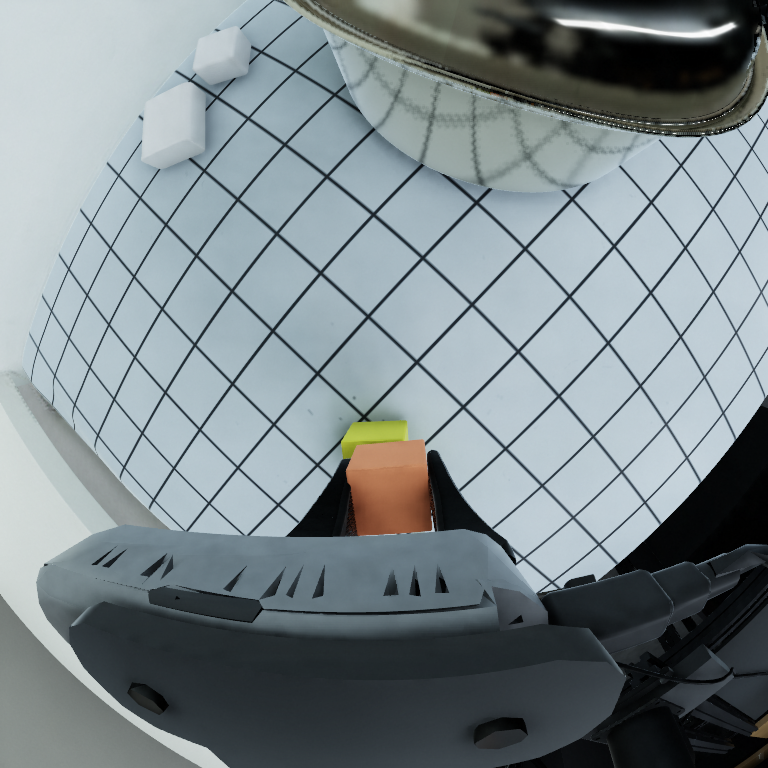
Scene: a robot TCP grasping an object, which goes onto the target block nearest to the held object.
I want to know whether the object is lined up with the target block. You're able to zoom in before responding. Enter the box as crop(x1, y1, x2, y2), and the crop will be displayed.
crop(290, 370, 500, 580)
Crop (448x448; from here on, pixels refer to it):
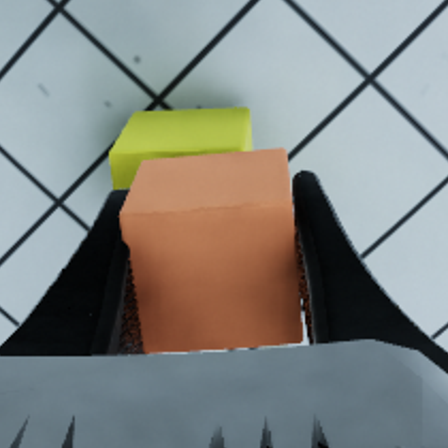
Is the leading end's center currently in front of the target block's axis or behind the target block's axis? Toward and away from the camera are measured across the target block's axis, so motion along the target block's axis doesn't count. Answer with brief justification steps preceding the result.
Leading end at x=220, y=218, target block at x=180, y=213
Gap along the axis ≈ 7.8 mm
Pushed straight on, it lands at x=223, y=204
Its miss has a component of 18.8 px toward the viewer
Scale that way ≈ 3.58 px/mm
Offset = 18.8 / 3.58 = 5.3 mm
Answer: in front
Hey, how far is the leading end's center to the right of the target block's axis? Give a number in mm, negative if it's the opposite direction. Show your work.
Leading end at x=220, y=218, target block at x=180, y=213
Gap along the axis ≈ 7.8 mm
Pushed straight on, it lands at x=223, y=204
Its miss has a component of 39.3 px to the right
Scale that way ≈ 4.0 px/mm
Offset = 39.3 / 4.0 = 9.8 mm
Answer: 9.8
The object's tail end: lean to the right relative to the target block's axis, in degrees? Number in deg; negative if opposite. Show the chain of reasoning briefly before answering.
Leading end at x=220, y=218
30 mm back along its center line: x=214, y=275
If it were straight, that would be at x=208, y=279
The difference has a component of 4.4 px to the right
At about 4.86 px/mm, that's 4.4 / 4.86 = 0.9 mm
Its tail end leans asin(0.9 / 30) = 2° that way, so its leading end points to the left
Answer: 2
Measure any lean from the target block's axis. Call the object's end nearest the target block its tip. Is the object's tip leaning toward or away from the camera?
It's leaning away from the camera.
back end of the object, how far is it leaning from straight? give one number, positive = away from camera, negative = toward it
-2°
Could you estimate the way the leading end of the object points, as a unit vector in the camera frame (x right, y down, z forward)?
[0.07, -0.17, 0.98]
